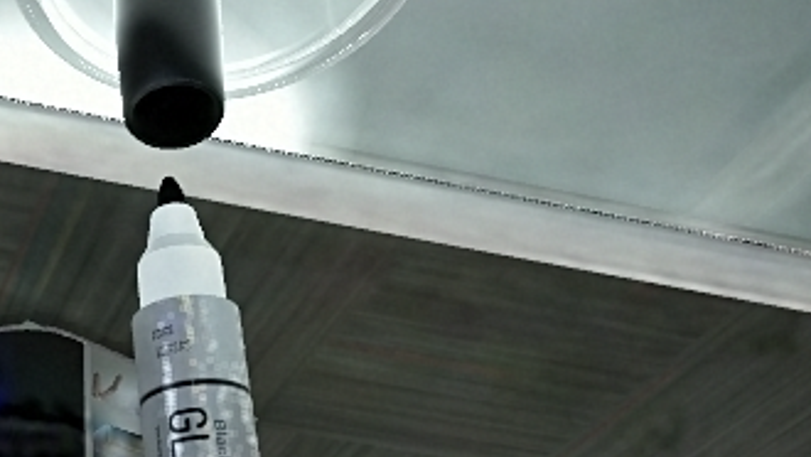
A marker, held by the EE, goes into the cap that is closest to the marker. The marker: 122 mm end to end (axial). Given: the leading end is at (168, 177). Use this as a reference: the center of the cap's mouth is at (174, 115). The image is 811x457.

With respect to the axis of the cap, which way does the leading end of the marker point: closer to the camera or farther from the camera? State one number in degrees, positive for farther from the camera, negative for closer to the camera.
-11
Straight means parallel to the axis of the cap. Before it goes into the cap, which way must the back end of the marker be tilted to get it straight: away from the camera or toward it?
The back end must be tilted 11° toward the camera.
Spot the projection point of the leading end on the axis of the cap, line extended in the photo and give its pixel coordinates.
(178, 169)
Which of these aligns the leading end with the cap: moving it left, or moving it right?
Right
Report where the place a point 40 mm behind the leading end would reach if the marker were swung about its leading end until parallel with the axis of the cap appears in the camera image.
(183, 394)
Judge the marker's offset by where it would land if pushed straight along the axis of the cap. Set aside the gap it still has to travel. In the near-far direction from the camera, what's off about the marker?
It's too far from the camera.
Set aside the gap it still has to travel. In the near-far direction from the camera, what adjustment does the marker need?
Move it nearer the camera.
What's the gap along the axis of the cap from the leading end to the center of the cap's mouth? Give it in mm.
11.7 mm
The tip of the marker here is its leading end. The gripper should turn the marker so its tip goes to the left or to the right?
So the tip goes to the right.
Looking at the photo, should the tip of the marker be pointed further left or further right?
It should be pointed further right.
